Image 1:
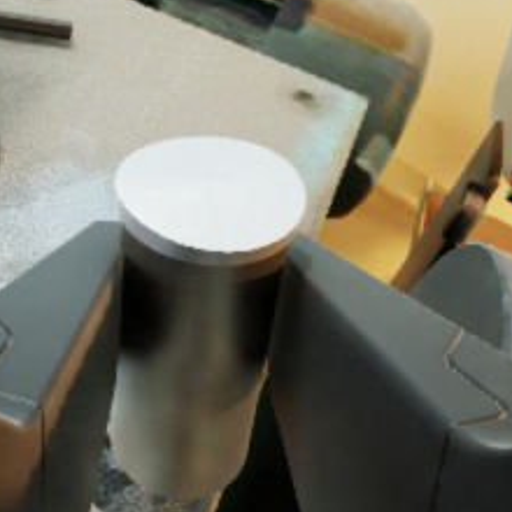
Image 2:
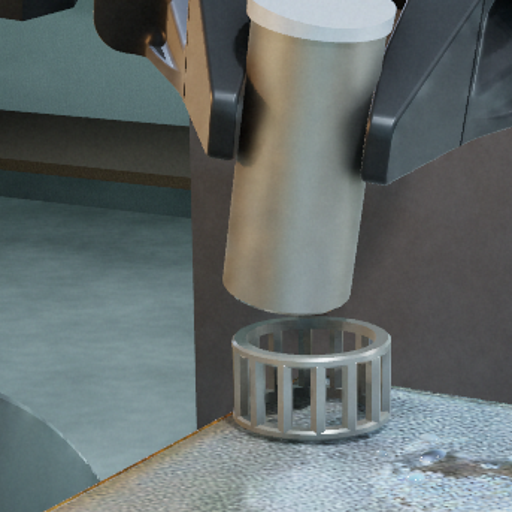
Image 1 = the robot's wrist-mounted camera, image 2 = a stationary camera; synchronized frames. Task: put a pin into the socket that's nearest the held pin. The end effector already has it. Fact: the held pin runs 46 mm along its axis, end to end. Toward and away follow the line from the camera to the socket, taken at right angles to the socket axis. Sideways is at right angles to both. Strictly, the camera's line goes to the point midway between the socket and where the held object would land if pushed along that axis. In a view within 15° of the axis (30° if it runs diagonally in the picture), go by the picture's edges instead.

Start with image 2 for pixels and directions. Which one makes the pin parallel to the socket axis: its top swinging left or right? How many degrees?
Left, 7°
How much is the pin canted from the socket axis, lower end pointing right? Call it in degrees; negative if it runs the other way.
-7
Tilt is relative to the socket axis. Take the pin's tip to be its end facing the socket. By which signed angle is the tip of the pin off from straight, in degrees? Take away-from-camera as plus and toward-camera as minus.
+10°
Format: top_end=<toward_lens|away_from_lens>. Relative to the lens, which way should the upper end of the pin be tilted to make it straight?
top_end=away_from_lens
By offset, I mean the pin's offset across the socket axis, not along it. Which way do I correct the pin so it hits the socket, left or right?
right
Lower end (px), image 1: (178, 438)
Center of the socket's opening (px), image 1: (142, 459)
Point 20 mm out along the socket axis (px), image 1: (170, 389)
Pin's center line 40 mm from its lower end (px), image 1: (205, 223)
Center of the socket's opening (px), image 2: (311, 336)
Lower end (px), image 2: (286, 289)
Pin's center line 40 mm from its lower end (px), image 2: (317, 39)
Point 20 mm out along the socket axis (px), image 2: (310, 210)
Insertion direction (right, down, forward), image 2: [0.01, 0.96, 0.28]
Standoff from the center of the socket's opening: 7.5 mm
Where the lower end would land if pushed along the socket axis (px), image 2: (286, 336)
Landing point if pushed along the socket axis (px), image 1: (167, 462)
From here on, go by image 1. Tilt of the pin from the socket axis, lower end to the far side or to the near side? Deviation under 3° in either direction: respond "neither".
Near side
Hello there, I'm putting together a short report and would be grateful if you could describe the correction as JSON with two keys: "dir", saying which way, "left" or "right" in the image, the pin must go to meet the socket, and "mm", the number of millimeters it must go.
{"dir": "left", "mm": 3.6}
